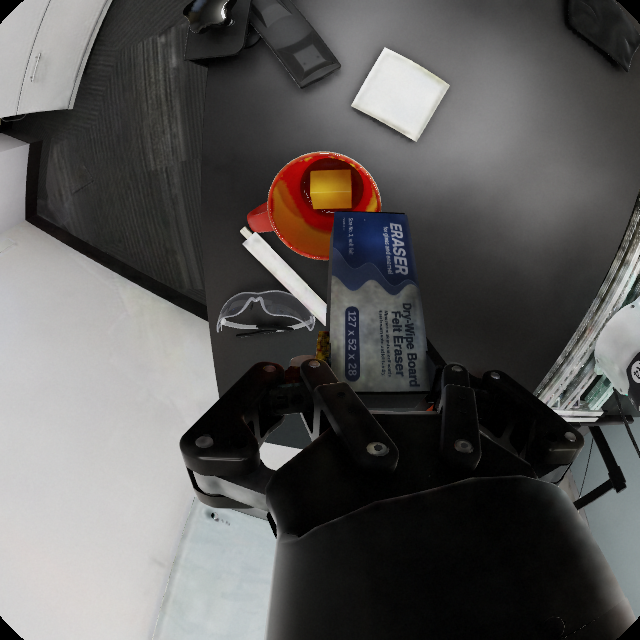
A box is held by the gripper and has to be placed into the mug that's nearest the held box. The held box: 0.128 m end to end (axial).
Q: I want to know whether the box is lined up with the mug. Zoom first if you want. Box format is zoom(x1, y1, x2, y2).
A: zoom(180, 60, 540, 420)
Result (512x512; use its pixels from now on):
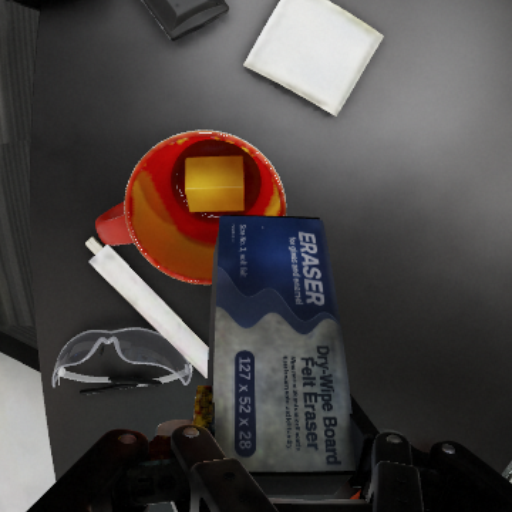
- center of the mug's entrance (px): [203, 211]
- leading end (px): [265, 235]
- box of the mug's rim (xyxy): [128, 135, 281, 280]
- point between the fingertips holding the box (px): [272, 408]
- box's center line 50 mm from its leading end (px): [273, 310]
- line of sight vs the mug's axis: 15°
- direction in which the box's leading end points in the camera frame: [0.02, -0.86, 0.51]
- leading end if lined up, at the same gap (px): [201, 218]
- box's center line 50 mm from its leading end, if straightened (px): [269, 271]
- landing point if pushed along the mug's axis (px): [264, 227]
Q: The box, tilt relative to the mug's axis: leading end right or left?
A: left
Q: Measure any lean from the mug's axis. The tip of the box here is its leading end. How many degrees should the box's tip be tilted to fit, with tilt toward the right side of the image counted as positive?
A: 6°
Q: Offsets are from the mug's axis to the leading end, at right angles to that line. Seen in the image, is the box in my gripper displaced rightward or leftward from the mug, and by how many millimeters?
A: Rightward, 33.8 mm
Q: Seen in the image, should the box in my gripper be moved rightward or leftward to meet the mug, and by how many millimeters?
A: Leftward, 33.8 mm
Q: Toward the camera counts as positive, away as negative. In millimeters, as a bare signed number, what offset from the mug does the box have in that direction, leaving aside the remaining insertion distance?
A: -5.5
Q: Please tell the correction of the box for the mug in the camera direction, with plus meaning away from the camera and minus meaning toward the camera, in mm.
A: -5.5 mm
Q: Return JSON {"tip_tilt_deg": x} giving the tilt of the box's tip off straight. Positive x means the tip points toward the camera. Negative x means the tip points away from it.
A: {"tip_tilt_deg": 24}
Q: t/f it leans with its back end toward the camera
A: false
